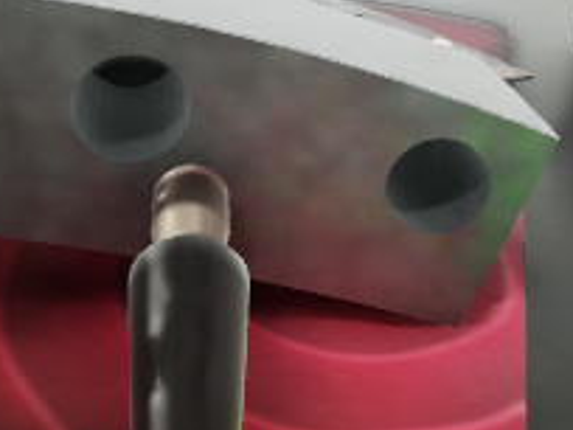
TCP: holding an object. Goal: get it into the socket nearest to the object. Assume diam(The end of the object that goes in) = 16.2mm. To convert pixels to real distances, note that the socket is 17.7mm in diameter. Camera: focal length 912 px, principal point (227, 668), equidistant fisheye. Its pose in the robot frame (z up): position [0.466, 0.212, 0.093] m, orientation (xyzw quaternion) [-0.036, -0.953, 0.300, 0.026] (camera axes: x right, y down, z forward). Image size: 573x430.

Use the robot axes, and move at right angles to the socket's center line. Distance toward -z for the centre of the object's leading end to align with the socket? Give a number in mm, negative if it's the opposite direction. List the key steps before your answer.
Move to the right ≈ -8.3 mm, along [-1.00, 0.00, 0.05]
Move away from the viewer ≈ -13.0 mm, along [-0.05, 0.00, -1.00]
z: -8.3 × 0.05 + -13.0 × -1.0 = 12.6 mm
=> -12.6

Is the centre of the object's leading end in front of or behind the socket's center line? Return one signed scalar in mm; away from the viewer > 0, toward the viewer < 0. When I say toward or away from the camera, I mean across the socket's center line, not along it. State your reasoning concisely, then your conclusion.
Leading end at (191, 188), socket at (130, 110)
Gap along the axis ≈ 2.7 mm
Pushed straight in, it lands at (190, 181)
Its miss has a component of 76.0 px away from the viewer
Scale that way ≈ 5.83 px/mm
Offset = 76.0 / 5.83 = 13.0 mm
=> 13.0

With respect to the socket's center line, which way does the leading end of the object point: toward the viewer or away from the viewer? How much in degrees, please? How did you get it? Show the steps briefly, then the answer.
Leading end at (191, 188)
30 mm back along its center line: (186, 312)
If it were straight, that would be at (204, 286)
The difference has a component of 27.1 px away from the viewer
At about 6.46 px/mm, that's 27.1 / 6.46 = 4.2 mm
Its rear end leans asin(4.2 / 30) = 8° that way, so its leading end points toward the viewer
=> Toward, 8°

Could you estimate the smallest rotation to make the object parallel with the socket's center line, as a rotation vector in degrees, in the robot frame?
[8, 0, 4]

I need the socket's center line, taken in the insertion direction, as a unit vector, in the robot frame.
[0.00, -1.00, 0.00]

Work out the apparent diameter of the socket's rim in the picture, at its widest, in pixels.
121 px

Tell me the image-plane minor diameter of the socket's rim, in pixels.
107 px

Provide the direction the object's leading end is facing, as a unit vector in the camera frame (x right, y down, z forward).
[0.00, -0.89, 0.45]

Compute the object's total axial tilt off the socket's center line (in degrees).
9°
